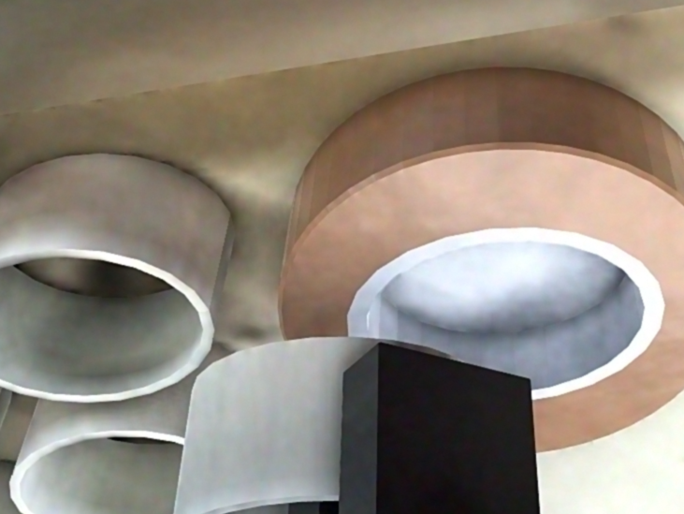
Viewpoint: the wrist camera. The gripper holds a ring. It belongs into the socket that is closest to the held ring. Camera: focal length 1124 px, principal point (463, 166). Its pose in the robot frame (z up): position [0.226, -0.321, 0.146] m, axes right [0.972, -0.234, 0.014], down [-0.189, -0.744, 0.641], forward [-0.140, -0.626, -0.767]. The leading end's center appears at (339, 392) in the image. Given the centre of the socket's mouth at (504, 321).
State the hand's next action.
Swing the ring's rear end 13° nearer to the camera, pivoting on its leading end. Shift the ring 20.1 mm to the right and 1.2 mm further from the camera. Then push it straight in.

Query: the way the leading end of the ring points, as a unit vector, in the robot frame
[0.06, 0.21, -0.98]

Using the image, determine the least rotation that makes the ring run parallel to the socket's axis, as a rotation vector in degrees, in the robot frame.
[-12, 3, 0]

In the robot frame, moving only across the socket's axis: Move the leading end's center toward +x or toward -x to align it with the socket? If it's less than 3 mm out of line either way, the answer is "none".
+x

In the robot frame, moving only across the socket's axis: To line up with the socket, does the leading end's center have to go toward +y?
No
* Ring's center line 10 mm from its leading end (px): (334, 474)
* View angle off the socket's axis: 48°
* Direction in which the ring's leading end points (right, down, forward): [-0.01, -0.80, 0.61]
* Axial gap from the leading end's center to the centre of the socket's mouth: 12.4 mm
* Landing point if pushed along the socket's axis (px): (346, 313)
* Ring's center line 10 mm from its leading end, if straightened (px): (332, 464)
